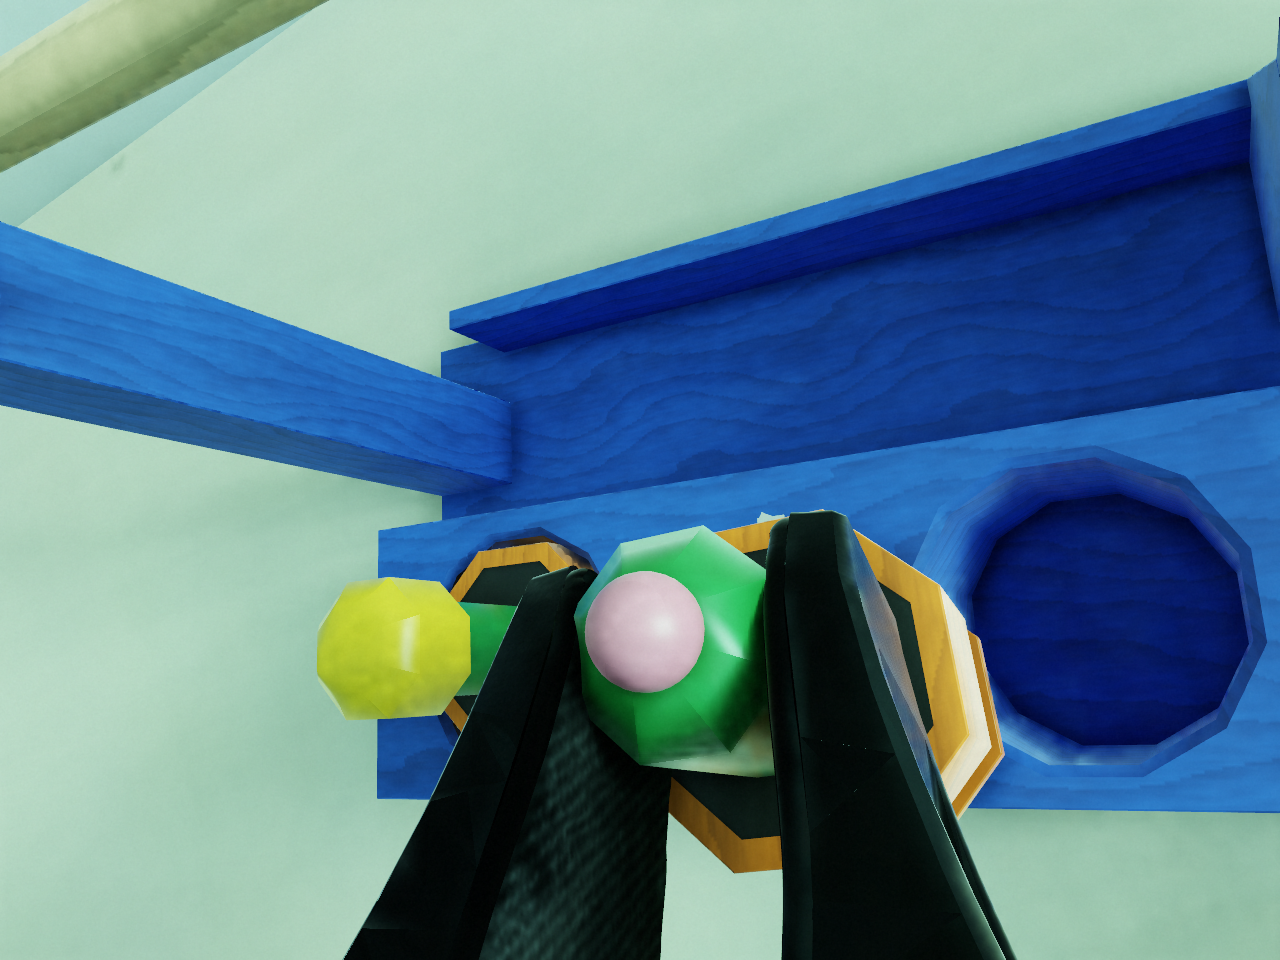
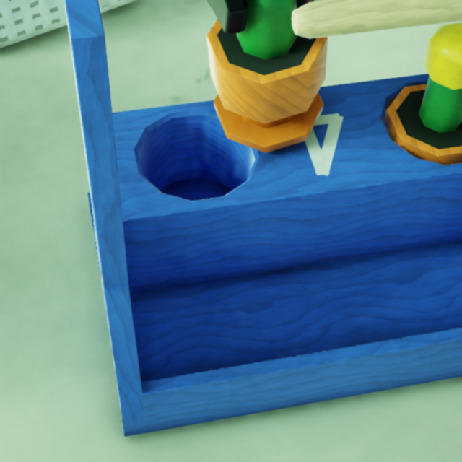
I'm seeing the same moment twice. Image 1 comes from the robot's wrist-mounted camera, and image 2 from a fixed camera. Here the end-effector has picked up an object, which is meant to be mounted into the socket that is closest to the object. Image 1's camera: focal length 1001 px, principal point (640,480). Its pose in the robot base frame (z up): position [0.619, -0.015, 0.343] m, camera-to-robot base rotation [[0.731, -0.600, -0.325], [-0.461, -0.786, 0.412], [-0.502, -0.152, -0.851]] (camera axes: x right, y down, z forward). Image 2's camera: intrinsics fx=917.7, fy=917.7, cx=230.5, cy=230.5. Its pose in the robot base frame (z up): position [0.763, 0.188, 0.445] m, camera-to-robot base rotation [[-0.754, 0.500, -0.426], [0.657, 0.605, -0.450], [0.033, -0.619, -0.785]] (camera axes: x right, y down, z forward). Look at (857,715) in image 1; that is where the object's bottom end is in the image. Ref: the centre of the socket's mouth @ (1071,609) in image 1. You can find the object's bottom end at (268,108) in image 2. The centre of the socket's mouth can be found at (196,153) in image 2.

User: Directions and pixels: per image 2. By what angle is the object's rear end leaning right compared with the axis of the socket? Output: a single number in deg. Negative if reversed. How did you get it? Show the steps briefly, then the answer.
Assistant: Leading end at (268,108)
50 mm back along its center line: (266,20)
If it were straight, that would be at (277,5)
The difference has a component of 10.8 px left
At about 2.85 px/mm, that's 10.8 / 2.85 = 3.8 mm
Its rear end leans asin(3.8 / 50) = 4° that way, so its leading end points right
Answer: -4
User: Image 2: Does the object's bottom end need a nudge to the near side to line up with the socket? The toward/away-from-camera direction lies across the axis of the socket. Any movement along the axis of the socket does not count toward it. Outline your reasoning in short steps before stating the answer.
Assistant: Leading end at (268,108), socket at (196,153)
Gap along the axis ≈ 5.3 mm
Pushed straight in, it lands at (267,117)
Its miss has a component of 38.8 px to the far side
Scale that way ≈ 1.83 px/mm
Offset = 38.8 / 1.83 = 21.2 mm
Answer: Yes
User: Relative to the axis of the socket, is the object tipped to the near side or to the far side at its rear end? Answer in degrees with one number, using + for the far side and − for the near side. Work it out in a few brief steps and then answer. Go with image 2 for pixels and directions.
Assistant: If it were straight, the object would be seen about 46° from end-on
It's seen about 37° from end-on
Its rear end leans 46 - 37 = 9° to the near side, so its leading end points to the far side
Answer: -9
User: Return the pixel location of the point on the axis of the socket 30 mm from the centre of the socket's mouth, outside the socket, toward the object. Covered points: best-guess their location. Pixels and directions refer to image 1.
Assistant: (1037,598)
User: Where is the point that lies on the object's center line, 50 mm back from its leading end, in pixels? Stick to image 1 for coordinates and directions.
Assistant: (758,676)
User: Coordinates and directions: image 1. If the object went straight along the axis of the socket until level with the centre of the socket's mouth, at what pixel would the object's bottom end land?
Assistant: (868,713)
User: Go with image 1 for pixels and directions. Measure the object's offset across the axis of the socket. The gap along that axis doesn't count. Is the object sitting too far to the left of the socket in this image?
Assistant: Yes
